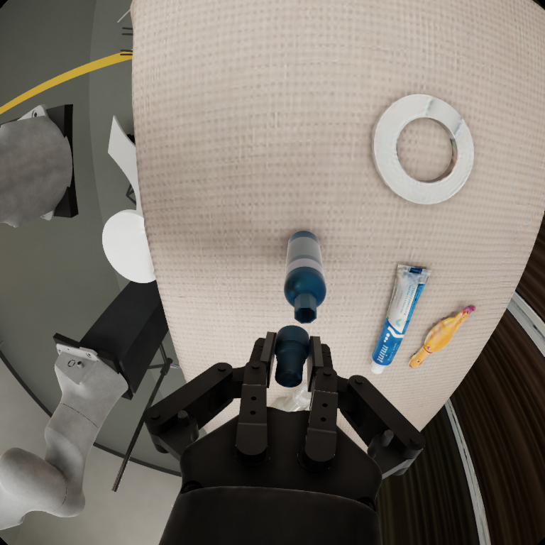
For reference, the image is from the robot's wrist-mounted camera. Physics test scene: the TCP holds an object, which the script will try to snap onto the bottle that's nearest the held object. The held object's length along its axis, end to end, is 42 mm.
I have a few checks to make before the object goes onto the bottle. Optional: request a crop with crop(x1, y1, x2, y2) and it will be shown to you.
crop(230, 270, 370, 410)
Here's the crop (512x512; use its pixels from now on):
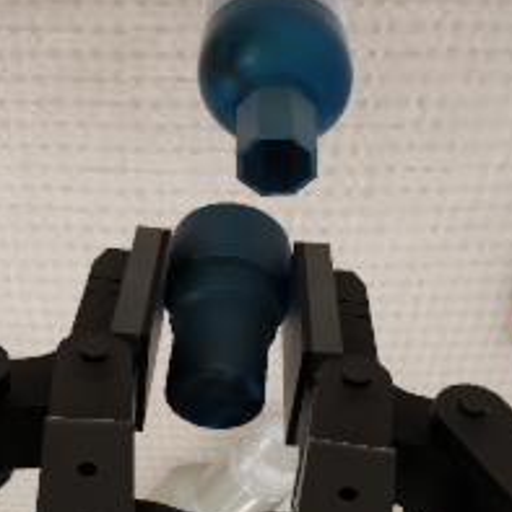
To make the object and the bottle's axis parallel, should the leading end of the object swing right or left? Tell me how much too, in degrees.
left, 1 degree
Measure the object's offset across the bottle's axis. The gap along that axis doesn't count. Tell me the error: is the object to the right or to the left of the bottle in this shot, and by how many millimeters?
To the left, 9.3 millimeters
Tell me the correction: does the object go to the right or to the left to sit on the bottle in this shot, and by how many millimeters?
To the right, 9.3 millimeters
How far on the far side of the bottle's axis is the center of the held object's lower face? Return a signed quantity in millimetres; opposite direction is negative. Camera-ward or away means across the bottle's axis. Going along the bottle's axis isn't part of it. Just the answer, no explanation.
4.7
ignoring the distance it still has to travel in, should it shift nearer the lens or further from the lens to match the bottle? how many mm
nearer the lens, 4.7 mm
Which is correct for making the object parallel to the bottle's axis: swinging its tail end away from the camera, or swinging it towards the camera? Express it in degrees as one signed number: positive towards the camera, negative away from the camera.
-3
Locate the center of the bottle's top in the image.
(276, 165)
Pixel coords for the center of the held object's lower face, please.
(231, 246)
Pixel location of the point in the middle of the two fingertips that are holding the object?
(226, 292)
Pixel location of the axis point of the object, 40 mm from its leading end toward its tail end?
(220, 396)
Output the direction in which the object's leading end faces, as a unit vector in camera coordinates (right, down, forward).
[0.11, -0.46, 0.88]
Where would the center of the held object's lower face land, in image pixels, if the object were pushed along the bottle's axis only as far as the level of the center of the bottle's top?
(234, 181)
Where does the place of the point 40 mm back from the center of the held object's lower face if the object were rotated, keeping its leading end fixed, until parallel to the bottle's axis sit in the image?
(224, 404)
